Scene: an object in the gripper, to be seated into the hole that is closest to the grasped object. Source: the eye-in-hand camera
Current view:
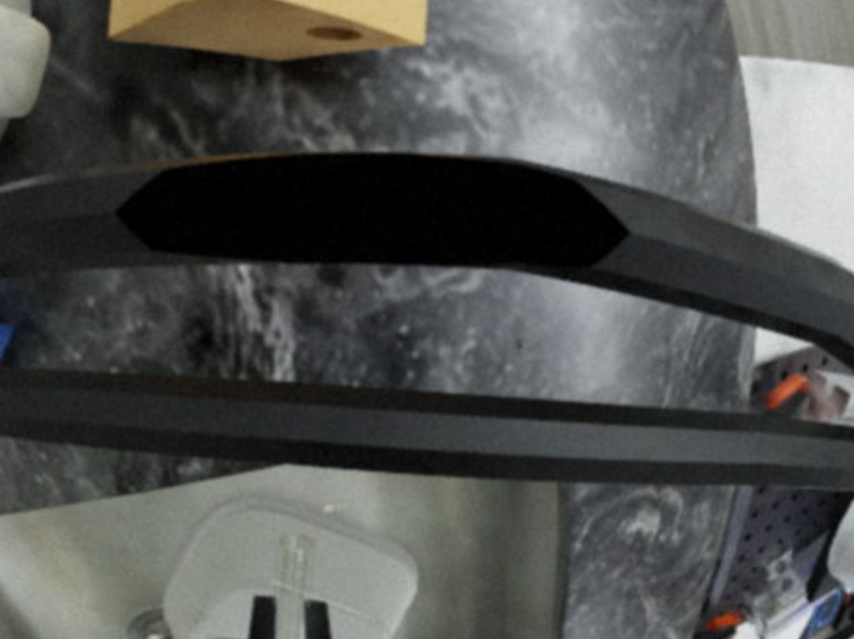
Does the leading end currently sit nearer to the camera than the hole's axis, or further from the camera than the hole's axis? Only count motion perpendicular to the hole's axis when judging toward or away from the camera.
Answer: further
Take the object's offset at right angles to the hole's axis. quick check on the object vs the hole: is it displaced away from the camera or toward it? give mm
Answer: away from the camera, 4.2 mm
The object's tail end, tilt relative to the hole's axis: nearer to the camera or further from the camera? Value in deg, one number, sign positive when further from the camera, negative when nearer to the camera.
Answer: -13.1
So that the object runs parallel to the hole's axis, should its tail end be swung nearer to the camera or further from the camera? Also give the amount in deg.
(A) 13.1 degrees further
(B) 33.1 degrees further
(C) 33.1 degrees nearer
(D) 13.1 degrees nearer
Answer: A
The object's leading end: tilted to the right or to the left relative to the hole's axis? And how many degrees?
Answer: 0.5 degrees right
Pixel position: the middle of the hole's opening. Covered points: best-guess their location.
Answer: (334, 33)
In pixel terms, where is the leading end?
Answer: (297, 541)
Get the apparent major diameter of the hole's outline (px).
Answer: 57
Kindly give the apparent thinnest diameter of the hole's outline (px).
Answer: 12
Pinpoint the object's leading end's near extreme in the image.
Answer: (296, 550)
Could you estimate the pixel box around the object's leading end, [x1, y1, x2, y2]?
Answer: [278, 533, 316, 550]
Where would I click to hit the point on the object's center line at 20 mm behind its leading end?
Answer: (291, 600)
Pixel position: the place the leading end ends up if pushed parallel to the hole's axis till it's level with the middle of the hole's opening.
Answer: (336, 38)
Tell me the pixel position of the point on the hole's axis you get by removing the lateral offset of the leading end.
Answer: (294, 551)
